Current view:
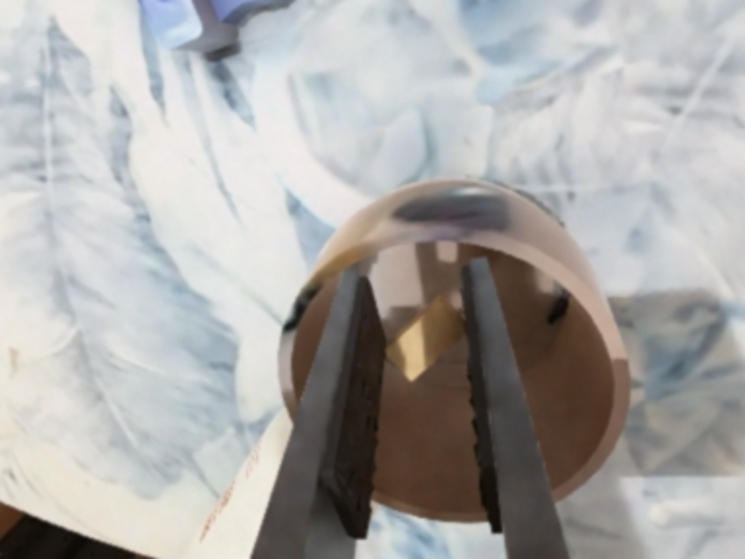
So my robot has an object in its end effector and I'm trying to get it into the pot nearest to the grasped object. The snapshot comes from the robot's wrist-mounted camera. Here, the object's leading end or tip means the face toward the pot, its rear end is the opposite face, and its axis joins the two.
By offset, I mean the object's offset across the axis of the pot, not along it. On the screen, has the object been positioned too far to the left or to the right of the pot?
It has been positioned too far to the left.
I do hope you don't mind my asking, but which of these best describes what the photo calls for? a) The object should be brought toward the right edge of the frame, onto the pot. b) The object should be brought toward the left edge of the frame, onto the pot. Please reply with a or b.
a
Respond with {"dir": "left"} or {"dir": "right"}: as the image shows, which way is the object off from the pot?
{"dir": "left"}
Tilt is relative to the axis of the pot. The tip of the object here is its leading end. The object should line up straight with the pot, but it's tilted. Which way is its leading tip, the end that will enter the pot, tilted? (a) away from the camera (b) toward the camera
a
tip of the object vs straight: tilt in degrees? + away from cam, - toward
+11°
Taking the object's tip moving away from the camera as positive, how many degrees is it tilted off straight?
11°
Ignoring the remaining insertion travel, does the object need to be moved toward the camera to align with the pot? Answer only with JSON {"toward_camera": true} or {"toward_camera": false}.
{"toward_camera": false}
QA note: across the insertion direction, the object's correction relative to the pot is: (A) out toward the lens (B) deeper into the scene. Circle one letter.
B
